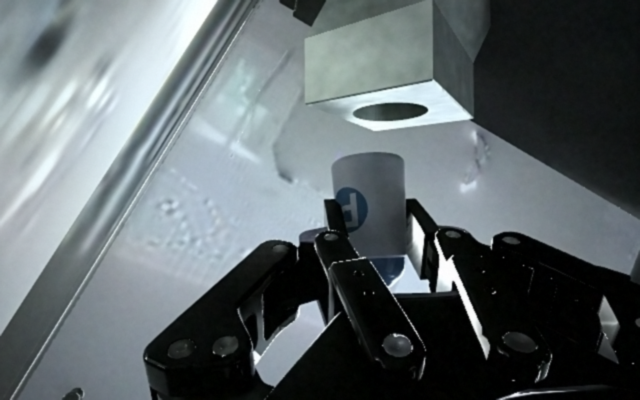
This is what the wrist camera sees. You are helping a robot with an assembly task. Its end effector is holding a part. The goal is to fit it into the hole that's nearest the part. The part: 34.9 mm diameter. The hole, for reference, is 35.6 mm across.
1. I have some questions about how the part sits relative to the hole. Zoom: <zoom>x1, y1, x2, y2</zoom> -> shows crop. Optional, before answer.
<zoom>250, 0, 540, 290</zoom>
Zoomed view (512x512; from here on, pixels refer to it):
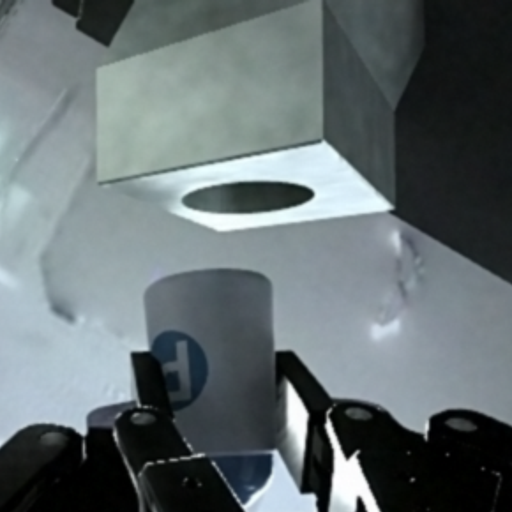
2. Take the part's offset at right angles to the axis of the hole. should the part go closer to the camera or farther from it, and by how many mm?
farther from the camera, 3.2 mm
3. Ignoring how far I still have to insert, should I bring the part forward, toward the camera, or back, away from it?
I should bring it back.
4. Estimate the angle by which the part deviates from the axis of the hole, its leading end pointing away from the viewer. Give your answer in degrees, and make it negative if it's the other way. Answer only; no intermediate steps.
+8
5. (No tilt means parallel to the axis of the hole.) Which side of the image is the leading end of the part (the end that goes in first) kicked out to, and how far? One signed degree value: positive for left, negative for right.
4°
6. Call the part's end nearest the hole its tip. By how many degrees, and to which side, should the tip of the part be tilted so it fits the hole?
4° to the right
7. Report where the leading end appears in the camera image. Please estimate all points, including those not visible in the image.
[206, 284]
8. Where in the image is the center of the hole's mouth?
[246, 199]
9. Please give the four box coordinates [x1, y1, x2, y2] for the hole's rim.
[181, 181, 314, 213]
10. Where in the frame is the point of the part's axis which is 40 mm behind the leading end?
[216, 433]
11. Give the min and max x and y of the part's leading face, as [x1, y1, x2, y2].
[143, 265, 270, 299]
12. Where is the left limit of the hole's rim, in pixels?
[181, 202]
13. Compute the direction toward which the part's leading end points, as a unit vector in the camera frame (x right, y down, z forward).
[-0.04, -0.99, 0.16]
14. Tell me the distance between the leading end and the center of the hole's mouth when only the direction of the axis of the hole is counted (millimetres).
23.4 mm
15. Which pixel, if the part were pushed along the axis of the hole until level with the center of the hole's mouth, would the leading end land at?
[206, 198]
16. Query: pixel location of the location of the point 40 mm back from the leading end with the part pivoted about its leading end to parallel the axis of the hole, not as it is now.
[207, 432]
